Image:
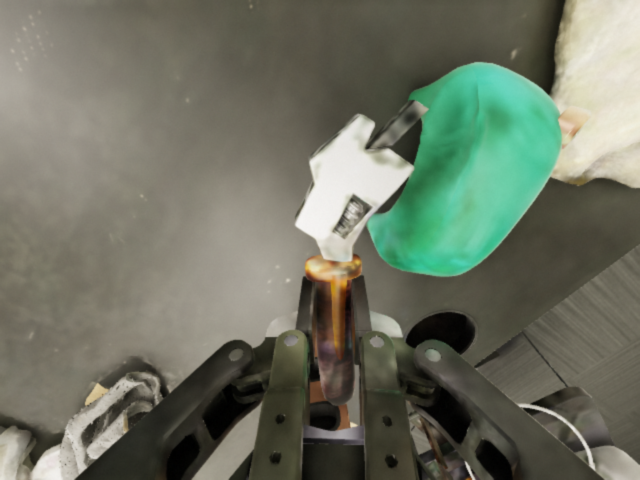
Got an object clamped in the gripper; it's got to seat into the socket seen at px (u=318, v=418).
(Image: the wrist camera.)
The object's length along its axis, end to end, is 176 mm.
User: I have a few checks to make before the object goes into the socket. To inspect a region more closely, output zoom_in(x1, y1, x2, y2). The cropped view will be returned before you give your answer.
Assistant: zoom_in(260, 300, 400, 440)
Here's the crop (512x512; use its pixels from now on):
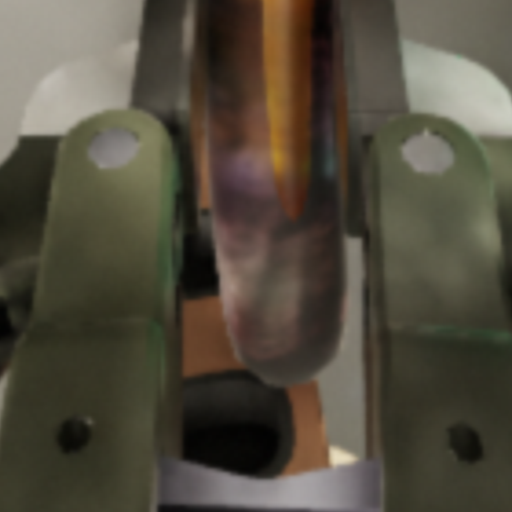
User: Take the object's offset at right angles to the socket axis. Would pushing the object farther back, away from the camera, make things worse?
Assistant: Yes
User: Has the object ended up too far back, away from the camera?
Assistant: Yes
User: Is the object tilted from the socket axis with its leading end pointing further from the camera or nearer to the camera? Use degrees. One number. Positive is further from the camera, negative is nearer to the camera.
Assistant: 2.3
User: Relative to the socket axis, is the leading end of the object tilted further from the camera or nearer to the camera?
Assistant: further
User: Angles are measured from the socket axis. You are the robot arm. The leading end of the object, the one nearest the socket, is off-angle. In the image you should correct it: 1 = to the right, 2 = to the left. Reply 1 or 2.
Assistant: 1
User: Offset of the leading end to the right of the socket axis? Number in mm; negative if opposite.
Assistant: 16
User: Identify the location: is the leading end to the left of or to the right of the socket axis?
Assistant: right
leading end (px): (288, 365)
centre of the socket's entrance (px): (212, 432)
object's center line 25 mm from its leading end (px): (286, 274)
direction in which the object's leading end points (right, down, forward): [0.05, 0.89, 0.46]
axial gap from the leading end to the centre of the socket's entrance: 2 mm
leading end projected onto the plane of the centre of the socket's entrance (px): (290, 373)
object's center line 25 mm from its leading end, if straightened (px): (270, 272)
